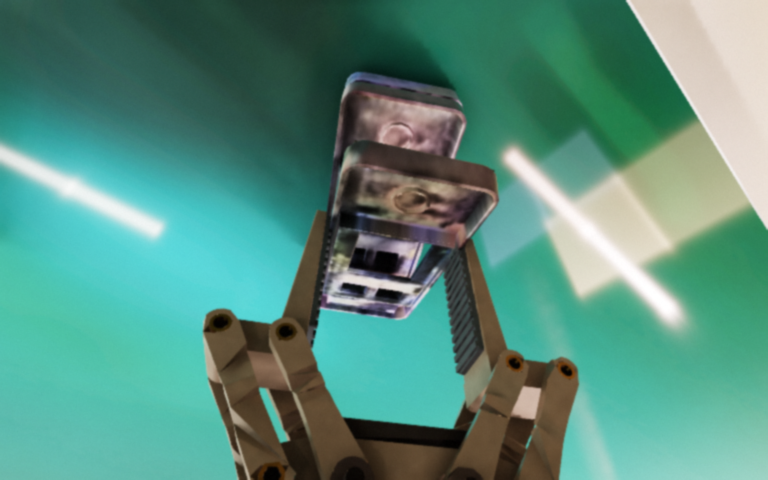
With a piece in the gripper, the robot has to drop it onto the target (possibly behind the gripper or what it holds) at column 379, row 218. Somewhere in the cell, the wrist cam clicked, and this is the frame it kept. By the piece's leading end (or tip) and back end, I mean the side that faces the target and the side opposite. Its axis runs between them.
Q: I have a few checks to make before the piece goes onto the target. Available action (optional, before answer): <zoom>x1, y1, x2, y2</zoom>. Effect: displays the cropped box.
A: <zoom>190, 0, 630, 440</zoom>
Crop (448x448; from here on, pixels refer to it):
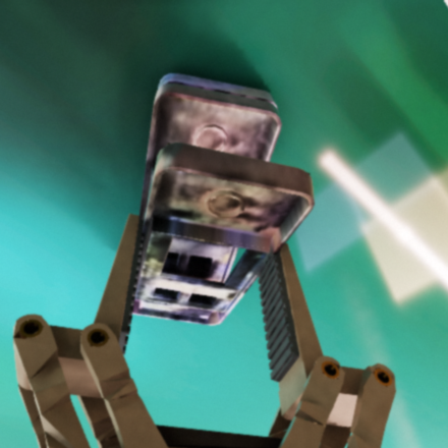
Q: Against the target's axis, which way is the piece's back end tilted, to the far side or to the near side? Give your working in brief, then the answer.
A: Leading end at (199, 248)
10 mm back along its center line: (197, 266)
If it were straight, that would be at (199, 263)
The difference has a component of 4.3 px to the far side
At about 1.56 px/mm, that's 4.3 / 1.56 = 2.8 mm
Its back end leans asin(2.8 / 10) = 16° that way, so its leading end points to the near side
Final answer: far side
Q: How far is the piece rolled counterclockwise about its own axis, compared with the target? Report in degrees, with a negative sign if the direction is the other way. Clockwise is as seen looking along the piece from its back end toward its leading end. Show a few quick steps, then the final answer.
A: Across its leading end, its midline runs from (140, 237) to (255, 257)
Matched to the target, that would run from (140, 239) to (255, 256)
So it's rolled about 2° clockwise
Final answer: -2
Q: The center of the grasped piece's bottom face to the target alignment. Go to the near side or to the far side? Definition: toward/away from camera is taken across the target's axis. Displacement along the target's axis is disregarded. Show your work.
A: Leading end at (199, 248), target at (193, 222)
Gap along the axis ≈ 24.1 mm
Pushed straight on, it lands at (198, 216)
Its miss has a component of 5.8 px to the near side
Scale that way ≈ 1.52 px/mm
Offset = 5.8 / 1.52 = 3.8 mm
Final answer: far side
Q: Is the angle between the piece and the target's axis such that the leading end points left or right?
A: right
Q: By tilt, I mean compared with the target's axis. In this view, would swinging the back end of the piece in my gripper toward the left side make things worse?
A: Yes
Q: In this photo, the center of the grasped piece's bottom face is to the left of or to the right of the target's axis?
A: right
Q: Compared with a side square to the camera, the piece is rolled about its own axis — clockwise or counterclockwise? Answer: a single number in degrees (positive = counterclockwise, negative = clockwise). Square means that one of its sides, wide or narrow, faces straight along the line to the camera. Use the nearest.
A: -11
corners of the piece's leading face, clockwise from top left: (162, 136), (318, 170), (218, 308), (128, 294)
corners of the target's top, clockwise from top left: (154, 88), (287, 114), (218, 307), (128, 296)
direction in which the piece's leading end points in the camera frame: [0.06, -0.85, 0.53]
